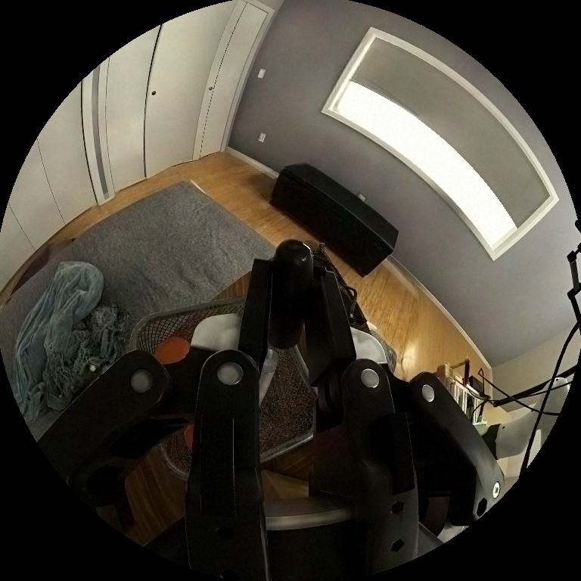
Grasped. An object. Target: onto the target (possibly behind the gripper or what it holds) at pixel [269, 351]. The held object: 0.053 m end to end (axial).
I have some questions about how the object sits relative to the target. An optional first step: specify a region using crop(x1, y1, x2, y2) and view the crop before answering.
crop(220, 290, 320, 390)
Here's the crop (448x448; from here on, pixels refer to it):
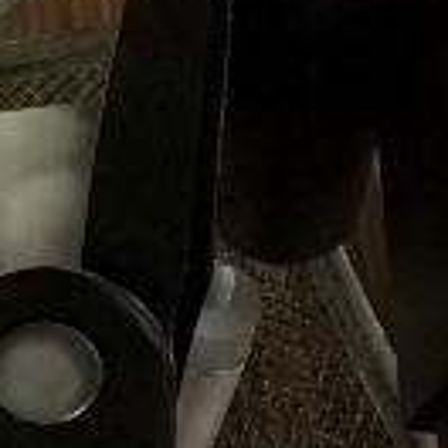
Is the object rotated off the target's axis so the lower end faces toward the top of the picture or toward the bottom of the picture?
down
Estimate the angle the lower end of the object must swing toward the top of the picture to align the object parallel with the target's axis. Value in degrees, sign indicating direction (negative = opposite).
10
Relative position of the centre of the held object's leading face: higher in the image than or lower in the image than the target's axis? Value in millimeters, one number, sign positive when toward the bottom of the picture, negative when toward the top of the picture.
-2.3
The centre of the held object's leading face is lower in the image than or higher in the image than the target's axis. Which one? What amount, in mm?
2.3 mm higher
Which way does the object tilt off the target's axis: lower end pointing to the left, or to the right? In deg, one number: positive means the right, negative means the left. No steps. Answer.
12
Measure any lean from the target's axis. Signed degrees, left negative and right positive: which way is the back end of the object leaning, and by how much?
-12°
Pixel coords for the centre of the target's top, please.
[222, 275]
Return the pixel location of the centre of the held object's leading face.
[281, 193]
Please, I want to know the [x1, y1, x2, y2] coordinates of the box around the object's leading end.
[198, 126, 362, 265]
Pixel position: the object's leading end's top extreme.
[281, 126]
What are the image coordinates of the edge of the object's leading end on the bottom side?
[281, 265]
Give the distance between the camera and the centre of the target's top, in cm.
12.9 cm
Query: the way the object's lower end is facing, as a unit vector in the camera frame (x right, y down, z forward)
[-0.11, 0.68, 0.72]
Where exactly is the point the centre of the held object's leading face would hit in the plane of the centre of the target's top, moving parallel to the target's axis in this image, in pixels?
[225, 260]
